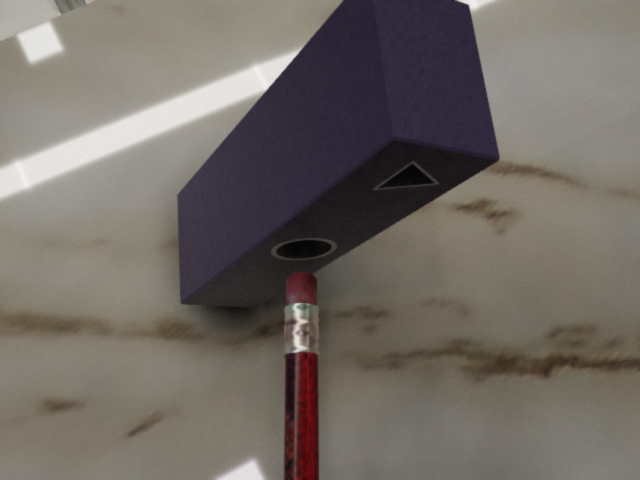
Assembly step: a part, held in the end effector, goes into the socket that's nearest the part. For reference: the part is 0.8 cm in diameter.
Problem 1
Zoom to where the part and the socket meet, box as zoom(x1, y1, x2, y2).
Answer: zoom(200, 200, 390, 390)
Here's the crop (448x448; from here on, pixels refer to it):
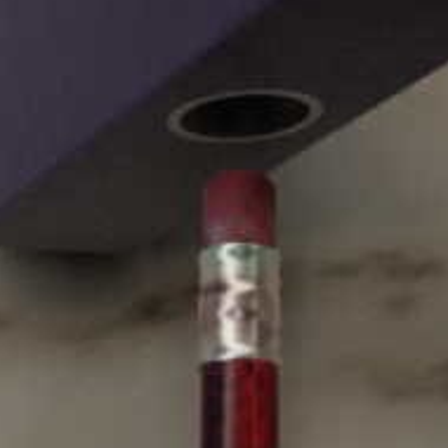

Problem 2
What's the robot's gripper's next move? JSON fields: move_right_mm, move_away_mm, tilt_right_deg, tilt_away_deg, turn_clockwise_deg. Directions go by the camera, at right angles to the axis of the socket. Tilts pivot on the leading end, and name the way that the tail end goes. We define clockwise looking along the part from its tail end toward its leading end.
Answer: {"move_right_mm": 1.1, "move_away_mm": -8.1, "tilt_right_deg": 5, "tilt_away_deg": 5, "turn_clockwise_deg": 0}
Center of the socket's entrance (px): (245, 117)
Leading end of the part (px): (239, 179)
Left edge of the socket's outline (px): (179, 123)
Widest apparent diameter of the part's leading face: 72 px
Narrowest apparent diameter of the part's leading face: 26 px
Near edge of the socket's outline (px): (243, 94)
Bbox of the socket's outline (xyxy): [179, 94, 310, 138]
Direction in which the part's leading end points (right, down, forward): [-0.01, -0.91, 0.41]
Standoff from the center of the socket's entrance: 3.8 mm
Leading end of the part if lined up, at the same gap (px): (248, 154)
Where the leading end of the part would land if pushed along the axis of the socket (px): (236, 143)
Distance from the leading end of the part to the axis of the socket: 8.2 mm
